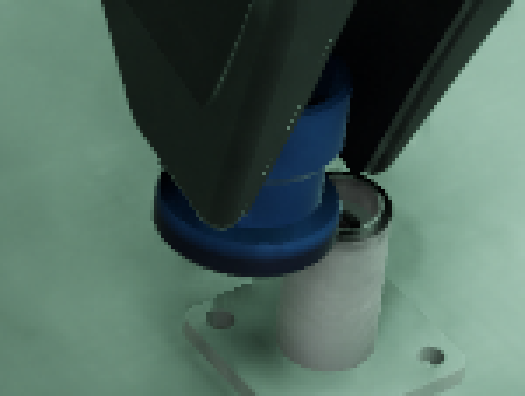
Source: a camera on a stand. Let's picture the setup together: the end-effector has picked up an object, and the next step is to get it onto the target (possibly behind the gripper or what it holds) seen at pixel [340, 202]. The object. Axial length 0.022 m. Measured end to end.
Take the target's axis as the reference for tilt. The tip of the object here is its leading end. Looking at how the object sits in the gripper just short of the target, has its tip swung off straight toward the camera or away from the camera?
Its tip has swung 6° toward the camera.

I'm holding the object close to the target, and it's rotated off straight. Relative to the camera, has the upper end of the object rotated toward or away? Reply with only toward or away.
away

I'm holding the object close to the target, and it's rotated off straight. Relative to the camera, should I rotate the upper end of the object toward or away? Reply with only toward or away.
toward

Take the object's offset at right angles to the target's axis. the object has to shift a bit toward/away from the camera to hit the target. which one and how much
away, 7.1 mm

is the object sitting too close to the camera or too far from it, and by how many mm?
too close to the camera, 7.1 mm

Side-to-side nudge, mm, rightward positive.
7.3 mm

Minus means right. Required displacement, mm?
-7.3 mm

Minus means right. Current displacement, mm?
7.3 mm
